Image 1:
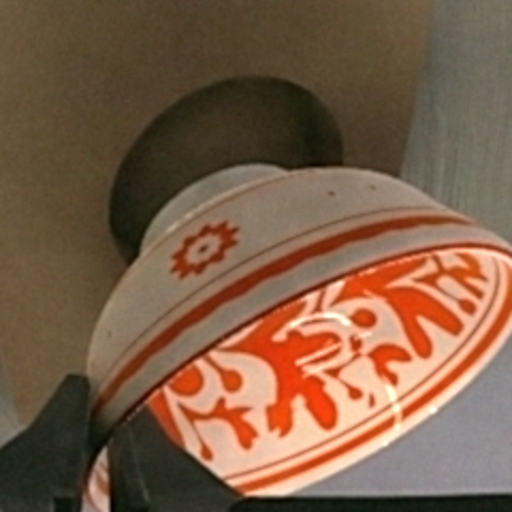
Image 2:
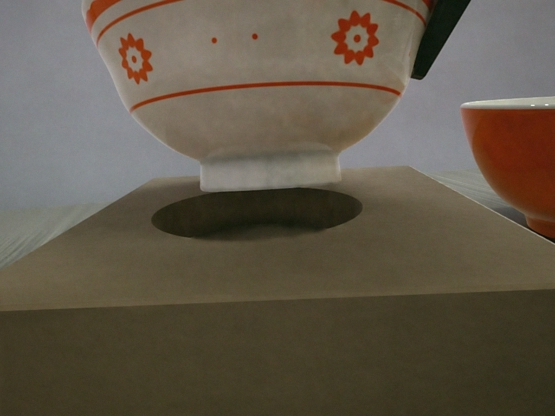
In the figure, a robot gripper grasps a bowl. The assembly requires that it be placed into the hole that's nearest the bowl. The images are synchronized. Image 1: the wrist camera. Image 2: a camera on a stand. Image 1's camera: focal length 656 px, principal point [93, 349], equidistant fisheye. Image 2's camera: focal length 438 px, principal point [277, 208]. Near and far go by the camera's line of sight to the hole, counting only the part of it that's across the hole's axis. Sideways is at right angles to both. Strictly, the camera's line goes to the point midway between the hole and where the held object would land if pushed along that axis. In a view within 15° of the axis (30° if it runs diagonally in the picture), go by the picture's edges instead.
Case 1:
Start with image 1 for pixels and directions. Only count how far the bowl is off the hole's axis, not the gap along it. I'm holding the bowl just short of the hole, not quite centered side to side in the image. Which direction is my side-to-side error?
Leftward.
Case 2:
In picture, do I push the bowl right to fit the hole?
Yes
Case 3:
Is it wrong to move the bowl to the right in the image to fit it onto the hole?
No
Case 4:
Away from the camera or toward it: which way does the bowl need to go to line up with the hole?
toward
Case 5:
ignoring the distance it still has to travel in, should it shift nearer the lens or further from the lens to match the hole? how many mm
nearer the lens, 4.7 mm
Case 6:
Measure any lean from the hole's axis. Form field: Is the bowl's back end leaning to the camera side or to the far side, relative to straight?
The back end leans 9° to the far side.
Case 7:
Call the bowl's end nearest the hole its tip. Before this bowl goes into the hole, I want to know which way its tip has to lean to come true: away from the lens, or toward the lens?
Away from the lens
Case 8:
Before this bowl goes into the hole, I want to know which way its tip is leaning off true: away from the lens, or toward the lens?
Toward the lens
